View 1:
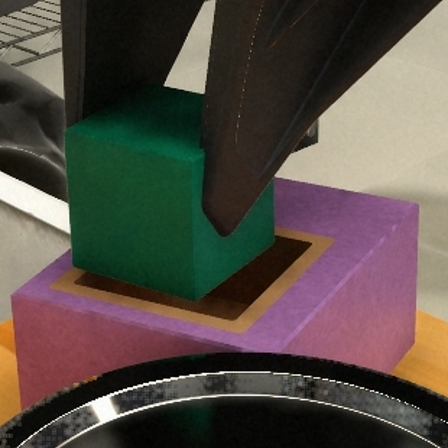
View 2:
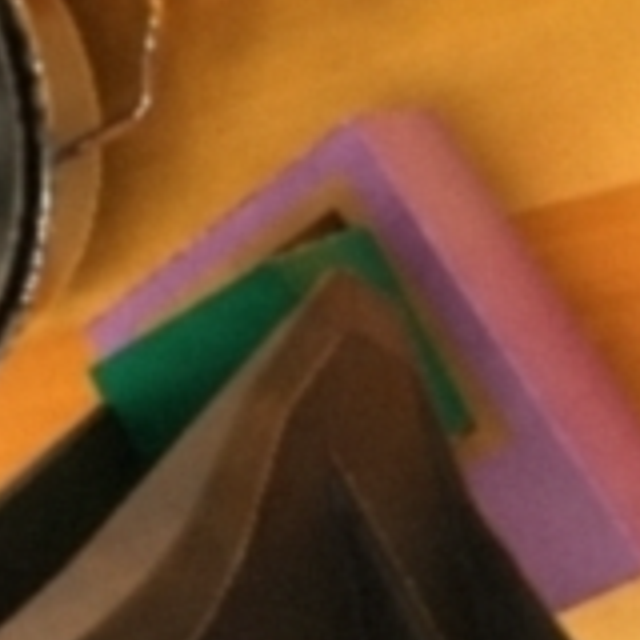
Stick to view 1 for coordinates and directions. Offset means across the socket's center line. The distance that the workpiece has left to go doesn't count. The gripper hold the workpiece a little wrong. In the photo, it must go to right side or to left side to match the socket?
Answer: Right side

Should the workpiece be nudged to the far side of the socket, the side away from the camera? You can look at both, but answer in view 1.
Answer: No

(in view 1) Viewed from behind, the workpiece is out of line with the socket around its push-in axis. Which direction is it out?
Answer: Clockwise
